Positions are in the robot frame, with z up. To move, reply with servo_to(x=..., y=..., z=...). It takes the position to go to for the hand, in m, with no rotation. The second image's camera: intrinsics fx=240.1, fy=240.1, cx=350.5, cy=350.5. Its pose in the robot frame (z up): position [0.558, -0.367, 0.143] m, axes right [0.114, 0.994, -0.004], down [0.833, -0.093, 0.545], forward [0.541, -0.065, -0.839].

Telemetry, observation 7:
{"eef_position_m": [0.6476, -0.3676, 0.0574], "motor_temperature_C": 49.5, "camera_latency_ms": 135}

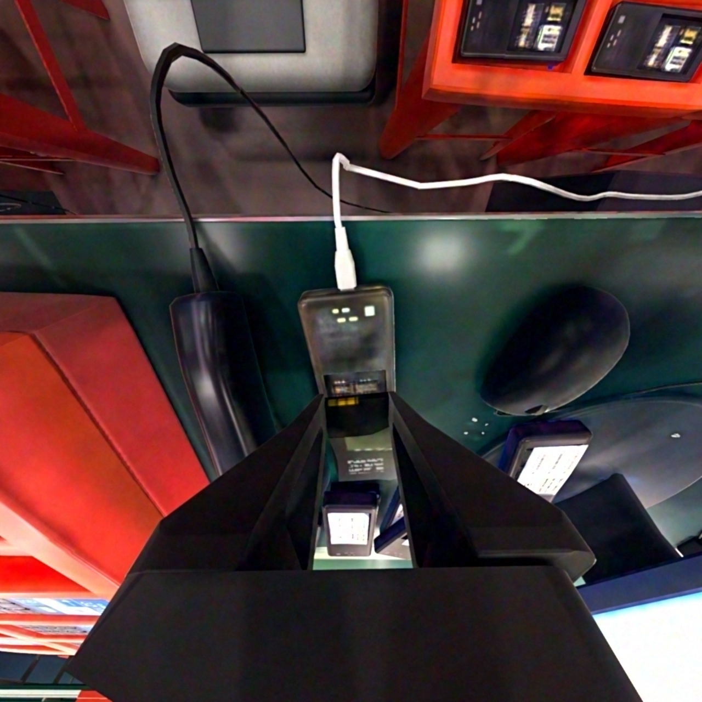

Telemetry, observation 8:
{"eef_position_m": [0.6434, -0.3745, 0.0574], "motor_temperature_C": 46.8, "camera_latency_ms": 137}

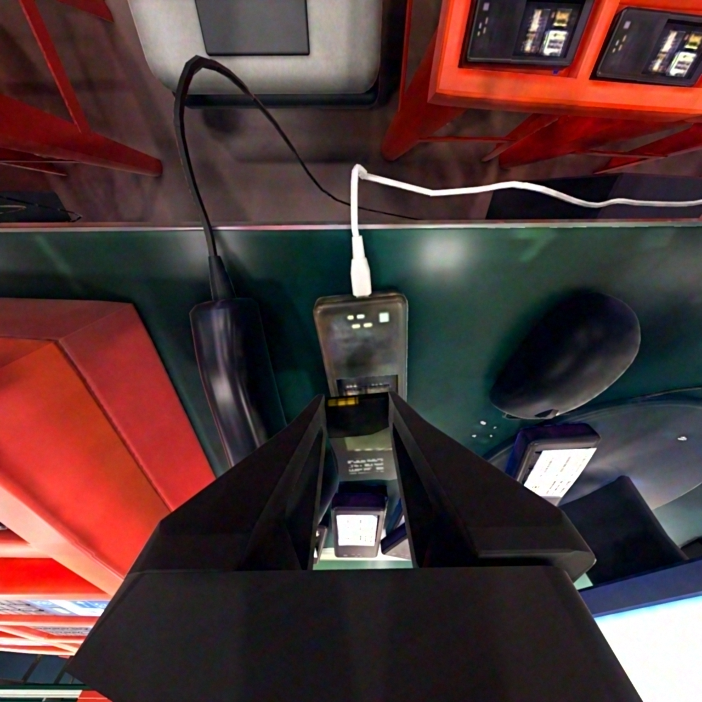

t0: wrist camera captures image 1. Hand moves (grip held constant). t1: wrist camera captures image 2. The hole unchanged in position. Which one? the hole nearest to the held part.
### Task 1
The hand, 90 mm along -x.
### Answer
servo_to(x=0.5534, y=-0.3745, z=0.0574)
